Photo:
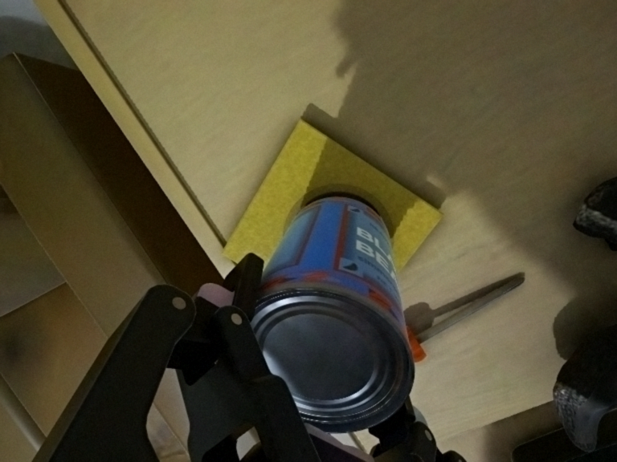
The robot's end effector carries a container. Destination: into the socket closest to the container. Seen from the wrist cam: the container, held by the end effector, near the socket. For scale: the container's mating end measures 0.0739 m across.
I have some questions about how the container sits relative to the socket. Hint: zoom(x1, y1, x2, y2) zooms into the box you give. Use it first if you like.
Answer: zoom(190, 150, 460, 420)
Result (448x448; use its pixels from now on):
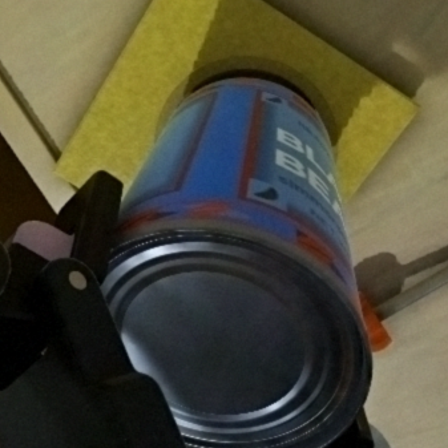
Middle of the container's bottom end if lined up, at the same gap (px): x=245, y=159
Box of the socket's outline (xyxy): [166, 69, 324, 221]
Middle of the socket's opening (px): x=244, y=147
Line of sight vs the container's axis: 26°
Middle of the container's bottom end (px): x=244, y=158
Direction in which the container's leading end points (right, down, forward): [0.16, -0.38, 0.91]
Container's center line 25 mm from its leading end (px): x=239, y=186
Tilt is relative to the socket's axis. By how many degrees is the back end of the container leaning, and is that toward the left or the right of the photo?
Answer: 5°, toward the left.
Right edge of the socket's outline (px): x=325, y=146
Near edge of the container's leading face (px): x=241, y=77
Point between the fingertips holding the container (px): x=207, y=252
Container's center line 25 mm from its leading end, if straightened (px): x=245, y=177
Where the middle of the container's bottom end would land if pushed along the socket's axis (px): x=244, y=147
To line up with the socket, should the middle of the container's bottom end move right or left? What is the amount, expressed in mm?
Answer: 0.2 mm right
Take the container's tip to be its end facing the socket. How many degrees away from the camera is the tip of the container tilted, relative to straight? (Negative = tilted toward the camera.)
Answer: -9°
